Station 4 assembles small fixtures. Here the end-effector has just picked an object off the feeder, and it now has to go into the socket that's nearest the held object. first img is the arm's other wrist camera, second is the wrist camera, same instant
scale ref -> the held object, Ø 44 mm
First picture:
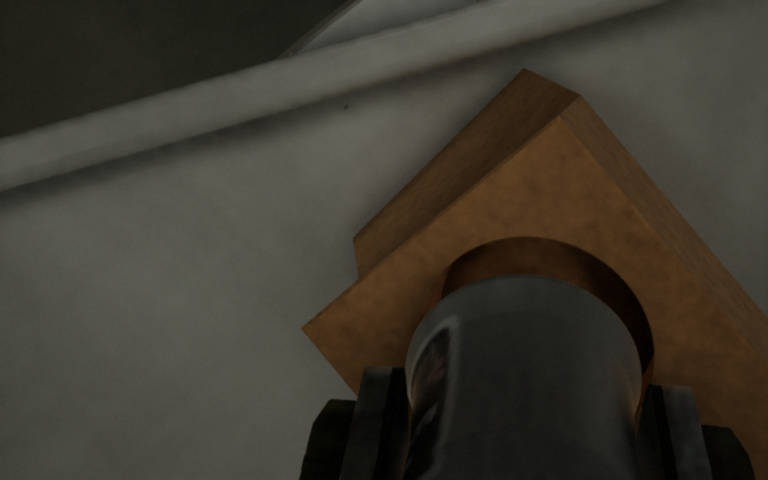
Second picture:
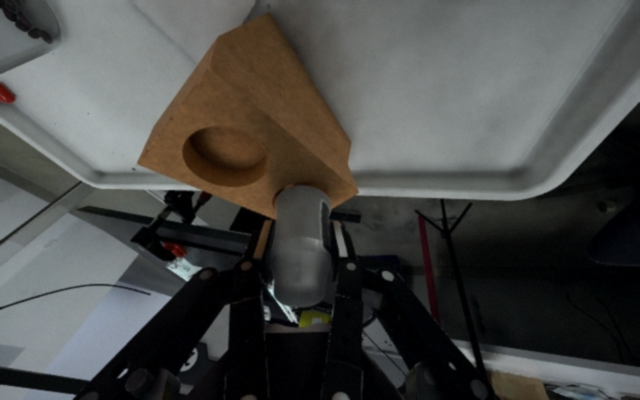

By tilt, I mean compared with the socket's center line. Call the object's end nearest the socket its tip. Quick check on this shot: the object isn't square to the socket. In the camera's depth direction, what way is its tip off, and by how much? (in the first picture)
Toward the camera, 5.0°

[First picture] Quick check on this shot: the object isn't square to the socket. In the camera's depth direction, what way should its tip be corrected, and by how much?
Away from the camera, 5.0°

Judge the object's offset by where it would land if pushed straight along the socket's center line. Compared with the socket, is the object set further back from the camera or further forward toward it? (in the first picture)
Further back

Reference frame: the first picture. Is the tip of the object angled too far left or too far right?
Too far left

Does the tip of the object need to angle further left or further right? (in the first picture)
Further right

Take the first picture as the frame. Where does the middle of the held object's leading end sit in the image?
[520, 374]

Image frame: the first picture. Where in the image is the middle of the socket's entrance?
[530, 350]

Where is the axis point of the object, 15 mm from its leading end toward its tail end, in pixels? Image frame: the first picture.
[520, 422]

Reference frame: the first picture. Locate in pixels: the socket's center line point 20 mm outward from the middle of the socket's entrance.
[511, 392]

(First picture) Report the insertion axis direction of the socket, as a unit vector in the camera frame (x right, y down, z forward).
[0.32, -0.25, 0.91]

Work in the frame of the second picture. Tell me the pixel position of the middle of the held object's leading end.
[303, 206]

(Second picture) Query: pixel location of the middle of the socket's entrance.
[301, 201]

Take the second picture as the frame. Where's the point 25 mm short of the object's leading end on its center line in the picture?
[302, 232]

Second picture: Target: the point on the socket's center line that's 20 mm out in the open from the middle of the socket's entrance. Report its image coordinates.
[305, 221]

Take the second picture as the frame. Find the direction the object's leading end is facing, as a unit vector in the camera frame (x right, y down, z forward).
[-0.03, -0.69, 0.72]

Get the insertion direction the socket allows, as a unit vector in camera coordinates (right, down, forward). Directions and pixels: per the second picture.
[-0.20, -0.79, 0.58]

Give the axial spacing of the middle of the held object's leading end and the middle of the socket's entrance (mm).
7 mm

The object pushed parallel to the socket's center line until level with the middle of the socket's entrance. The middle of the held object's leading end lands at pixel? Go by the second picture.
[302, 199]

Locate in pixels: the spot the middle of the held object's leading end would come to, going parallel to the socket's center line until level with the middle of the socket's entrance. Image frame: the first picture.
[527, 360]

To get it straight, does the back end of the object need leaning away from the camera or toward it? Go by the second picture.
Away from the camera

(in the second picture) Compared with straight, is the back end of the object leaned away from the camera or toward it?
Toward the camera

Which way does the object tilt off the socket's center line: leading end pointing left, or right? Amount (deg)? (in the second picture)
right, 9.3°

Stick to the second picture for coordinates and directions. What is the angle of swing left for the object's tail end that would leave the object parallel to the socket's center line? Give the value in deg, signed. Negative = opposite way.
-9.3
